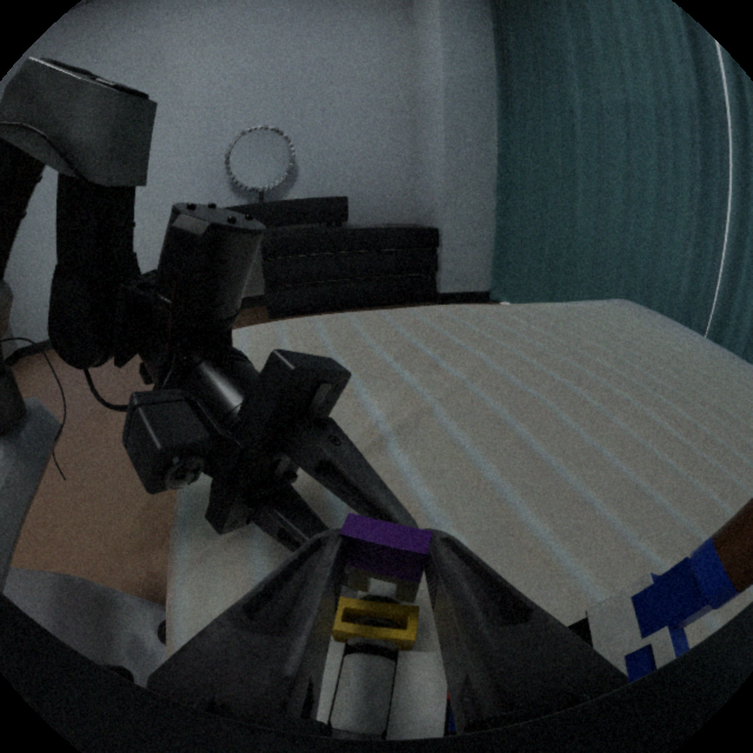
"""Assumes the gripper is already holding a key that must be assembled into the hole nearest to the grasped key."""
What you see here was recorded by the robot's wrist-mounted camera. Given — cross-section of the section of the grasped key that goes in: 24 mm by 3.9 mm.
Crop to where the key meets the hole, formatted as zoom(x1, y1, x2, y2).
zoom(300, 470, 470, 640)
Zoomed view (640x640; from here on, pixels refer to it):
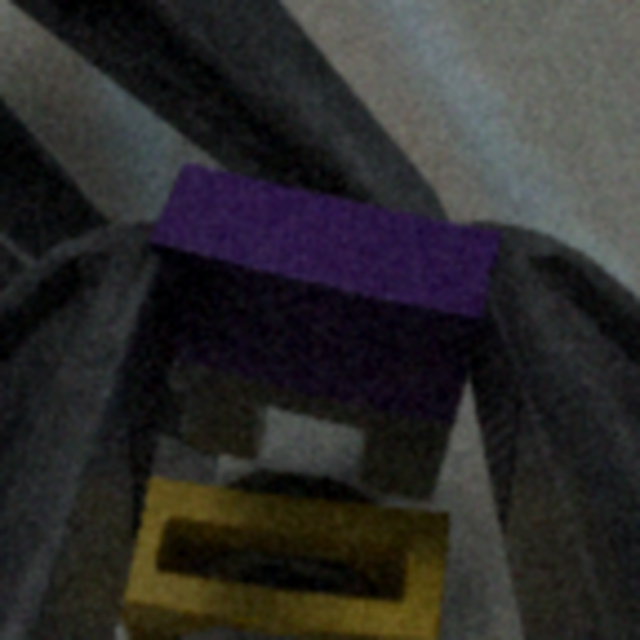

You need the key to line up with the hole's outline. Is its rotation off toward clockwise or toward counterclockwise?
It's off toward clockwise.

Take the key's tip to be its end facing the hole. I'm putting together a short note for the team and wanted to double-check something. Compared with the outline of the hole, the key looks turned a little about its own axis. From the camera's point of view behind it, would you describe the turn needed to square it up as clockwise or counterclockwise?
Counterclockwise

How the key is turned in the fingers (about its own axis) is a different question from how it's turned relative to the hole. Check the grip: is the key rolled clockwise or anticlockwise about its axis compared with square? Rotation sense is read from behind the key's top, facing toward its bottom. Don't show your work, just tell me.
Clockwise

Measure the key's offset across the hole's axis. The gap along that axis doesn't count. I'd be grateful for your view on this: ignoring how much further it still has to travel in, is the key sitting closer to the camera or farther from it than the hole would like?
farther

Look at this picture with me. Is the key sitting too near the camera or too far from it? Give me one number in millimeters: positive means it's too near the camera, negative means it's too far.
-7 mm

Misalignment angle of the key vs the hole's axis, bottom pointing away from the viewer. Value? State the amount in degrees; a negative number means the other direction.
0
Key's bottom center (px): (310, 469)
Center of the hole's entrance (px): (283, 561)
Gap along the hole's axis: 9 mm
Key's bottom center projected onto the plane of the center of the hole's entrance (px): (309, 503)
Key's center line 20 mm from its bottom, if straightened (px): (314, 380)
